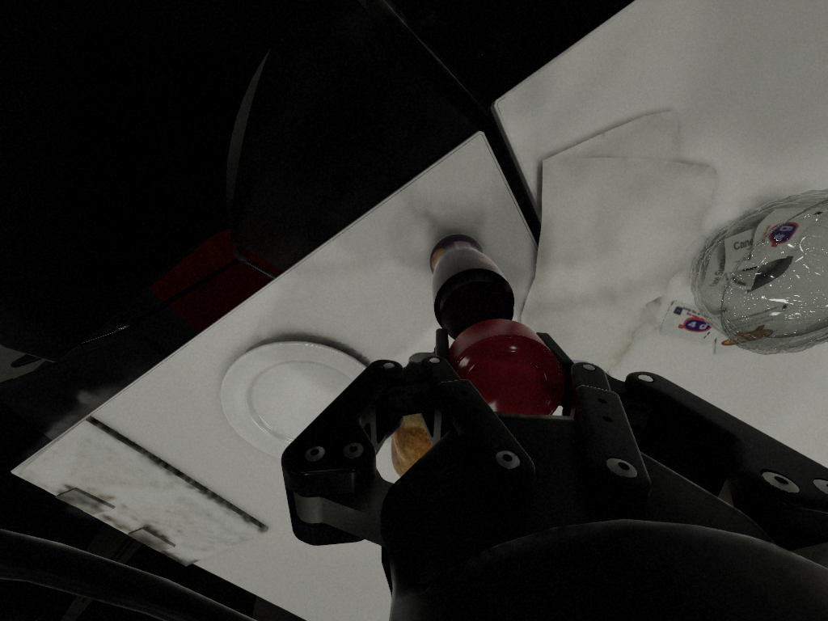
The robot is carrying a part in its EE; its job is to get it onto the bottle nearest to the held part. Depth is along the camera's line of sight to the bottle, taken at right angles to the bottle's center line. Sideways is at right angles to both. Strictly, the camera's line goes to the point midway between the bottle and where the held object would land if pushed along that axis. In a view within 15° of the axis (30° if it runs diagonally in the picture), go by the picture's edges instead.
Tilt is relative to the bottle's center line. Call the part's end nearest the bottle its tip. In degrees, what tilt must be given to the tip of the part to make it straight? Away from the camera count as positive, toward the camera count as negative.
-10°

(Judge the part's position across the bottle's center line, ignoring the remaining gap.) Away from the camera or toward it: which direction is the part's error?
Away from the camera.

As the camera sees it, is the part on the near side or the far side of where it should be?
the far side
